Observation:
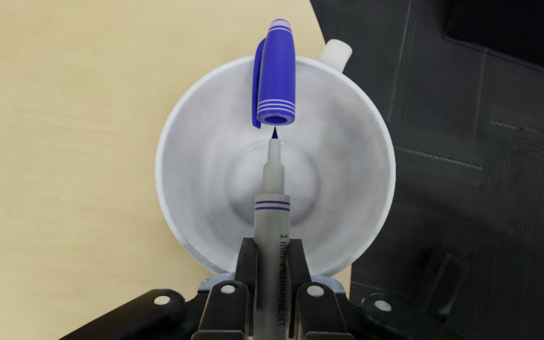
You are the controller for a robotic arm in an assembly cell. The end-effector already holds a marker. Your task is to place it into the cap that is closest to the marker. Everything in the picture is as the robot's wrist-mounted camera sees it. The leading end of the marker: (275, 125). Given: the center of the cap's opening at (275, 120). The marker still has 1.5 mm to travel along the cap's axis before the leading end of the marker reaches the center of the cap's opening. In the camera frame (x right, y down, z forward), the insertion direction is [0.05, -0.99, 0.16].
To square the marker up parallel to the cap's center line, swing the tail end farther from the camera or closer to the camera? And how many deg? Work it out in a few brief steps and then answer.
If it were straight, the marker would be seen about 72° from end-on
It's seen about 67° from end-on
Its tail end leans 72 - 67 = 5° closer to the camera, so its leading end points farther from the camera
Answer: Farther, 5 deg
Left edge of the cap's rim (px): (264, 119)
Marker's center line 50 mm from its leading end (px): (272, 230)
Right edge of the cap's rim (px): (287, 120)
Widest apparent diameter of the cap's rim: 23 px
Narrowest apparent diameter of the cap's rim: 7 px
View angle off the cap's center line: 71 deg
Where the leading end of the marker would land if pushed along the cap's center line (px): (275, 122)
